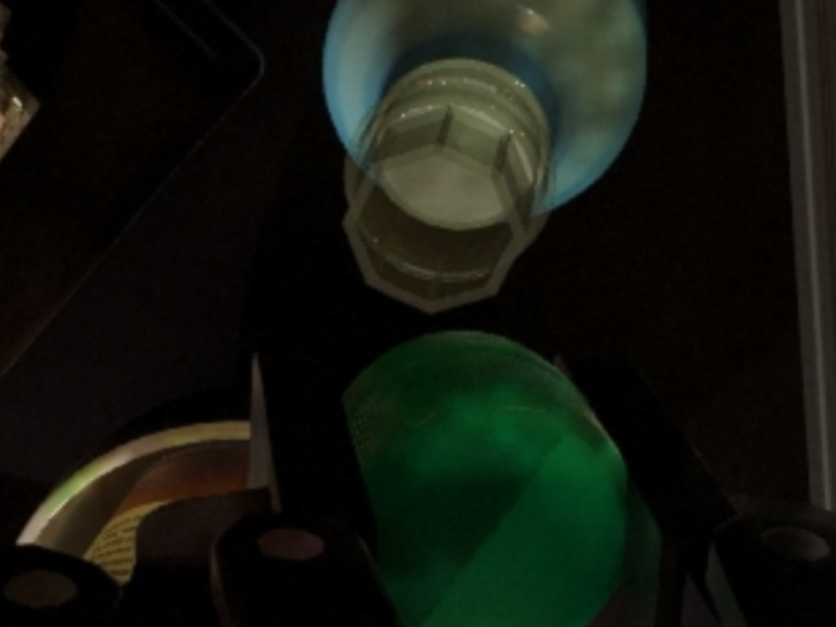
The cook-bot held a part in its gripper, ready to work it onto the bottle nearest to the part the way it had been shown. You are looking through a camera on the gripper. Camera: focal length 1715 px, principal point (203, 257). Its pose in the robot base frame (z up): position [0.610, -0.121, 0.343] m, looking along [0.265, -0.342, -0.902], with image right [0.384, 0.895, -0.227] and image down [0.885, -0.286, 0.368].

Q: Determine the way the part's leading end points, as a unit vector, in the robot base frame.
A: [0.03, -0.30, -0.95]
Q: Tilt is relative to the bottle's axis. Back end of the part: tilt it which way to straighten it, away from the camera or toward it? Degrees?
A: Away from the camera, 11°
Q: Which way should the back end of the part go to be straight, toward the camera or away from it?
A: Away from the camera, by 11°.
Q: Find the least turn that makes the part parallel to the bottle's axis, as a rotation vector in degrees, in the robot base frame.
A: [17, 2, 0]
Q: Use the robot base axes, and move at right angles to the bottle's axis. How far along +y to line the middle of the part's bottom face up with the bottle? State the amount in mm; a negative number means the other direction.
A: -2.8
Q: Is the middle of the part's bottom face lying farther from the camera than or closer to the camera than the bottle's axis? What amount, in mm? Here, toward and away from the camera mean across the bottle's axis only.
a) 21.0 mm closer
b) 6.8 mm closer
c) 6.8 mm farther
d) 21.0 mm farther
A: c
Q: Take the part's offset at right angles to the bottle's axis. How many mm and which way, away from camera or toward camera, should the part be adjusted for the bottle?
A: 6.8 mm toward the camera.
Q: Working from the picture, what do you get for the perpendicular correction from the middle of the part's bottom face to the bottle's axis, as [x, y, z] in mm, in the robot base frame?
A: [-9.9, -2.8, 0.0]
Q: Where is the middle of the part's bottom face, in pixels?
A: (454, 456)
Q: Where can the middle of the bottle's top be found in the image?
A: (433, 229)
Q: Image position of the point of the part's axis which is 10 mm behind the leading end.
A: (474, 496)
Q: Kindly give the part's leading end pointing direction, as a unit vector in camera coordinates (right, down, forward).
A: [-0.04, -0.24, 0.97]
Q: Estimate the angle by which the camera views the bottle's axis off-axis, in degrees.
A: 22
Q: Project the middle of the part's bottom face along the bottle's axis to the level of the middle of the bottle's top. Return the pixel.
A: (486, 299)
